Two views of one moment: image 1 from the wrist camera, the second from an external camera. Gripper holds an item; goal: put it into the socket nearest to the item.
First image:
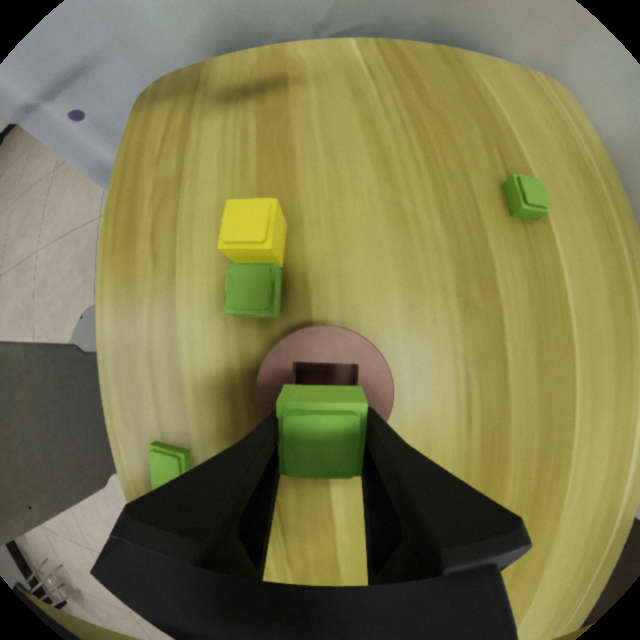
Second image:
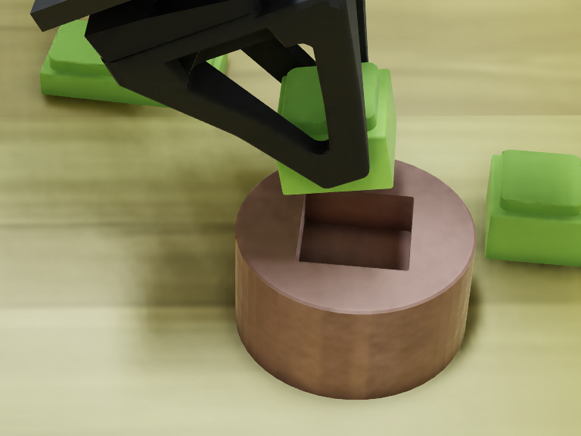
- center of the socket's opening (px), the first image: [324, 395]
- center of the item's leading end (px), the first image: [322, 420]
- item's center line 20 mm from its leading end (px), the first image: [321, 444]
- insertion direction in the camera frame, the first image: [0.04, 0.08, 1.00]
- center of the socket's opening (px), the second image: [355, 228]
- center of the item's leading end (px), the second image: [341, 156]
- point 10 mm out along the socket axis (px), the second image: [357, 203]
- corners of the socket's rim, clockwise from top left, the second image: [305, 187], [414, 196], [408, 271], [294, 261]
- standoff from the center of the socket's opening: 27.2 mm
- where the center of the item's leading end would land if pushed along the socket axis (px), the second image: [337, 226]
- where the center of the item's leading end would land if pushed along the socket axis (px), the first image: [323, 406]
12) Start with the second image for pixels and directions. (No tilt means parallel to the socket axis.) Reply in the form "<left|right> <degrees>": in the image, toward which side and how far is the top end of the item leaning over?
left 10
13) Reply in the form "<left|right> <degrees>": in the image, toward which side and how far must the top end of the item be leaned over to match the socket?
right 10
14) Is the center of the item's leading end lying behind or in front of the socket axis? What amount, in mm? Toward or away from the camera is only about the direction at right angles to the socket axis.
behind, 0.3 mm
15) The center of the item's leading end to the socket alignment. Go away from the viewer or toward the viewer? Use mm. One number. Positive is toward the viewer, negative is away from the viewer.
0.3
